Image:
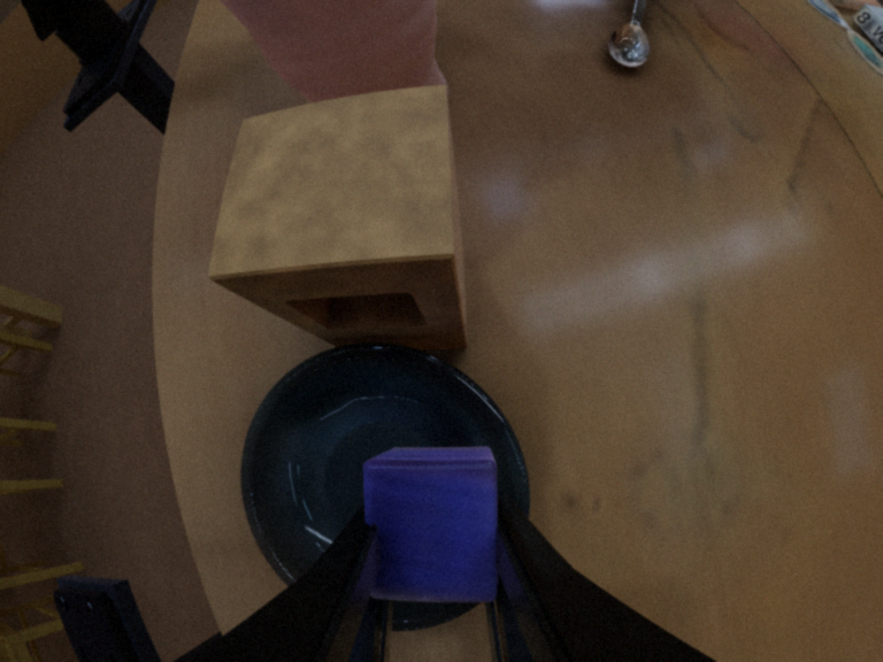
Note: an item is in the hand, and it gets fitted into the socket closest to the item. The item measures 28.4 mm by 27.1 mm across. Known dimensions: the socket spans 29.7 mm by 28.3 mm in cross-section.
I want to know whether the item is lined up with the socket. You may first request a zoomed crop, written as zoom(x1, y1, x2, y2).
zoom(250, 202, 710, 662)
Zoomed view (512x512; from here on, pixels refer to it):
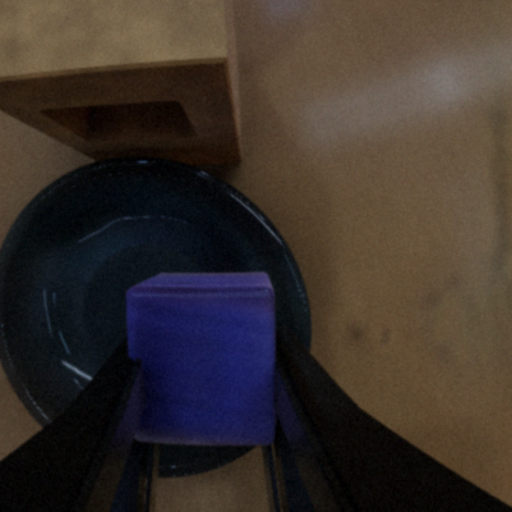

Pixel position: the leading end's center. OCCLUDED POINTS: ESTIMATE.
(205, 279)

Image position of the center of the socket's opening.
(125, 124)

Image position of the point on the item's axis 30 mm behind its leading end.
(209, 412)

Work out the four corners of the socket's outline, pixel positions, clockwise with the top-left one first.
(36, 110), (178, 100), (198, 136), (88, 141)

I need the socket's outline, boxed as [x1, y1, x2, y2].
[36, 100, 198, 141]

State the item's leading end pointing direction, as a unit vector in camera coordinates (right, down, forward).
[-0.02, -0.98, 0.19]

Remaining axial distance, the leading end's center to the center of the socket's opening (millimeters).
33.1 mm

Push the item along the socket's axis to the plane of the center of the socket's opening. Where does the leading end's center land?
(202, 123)

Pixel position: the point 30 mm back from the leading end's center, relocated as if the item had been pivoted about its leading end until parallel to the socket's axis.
(209, 413)

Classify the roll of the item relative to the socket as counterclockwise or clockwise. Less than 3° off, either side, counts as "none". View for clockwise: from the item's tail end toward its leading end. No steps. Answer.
none

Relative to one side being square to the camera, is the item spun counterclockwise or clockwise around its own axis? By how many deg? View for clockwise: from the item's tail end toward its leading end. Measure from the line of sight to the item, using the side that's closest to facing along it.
Counterclockwise, 6°

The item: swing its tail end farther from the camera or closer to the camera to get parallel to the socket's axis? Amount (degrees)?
Closer, 1°
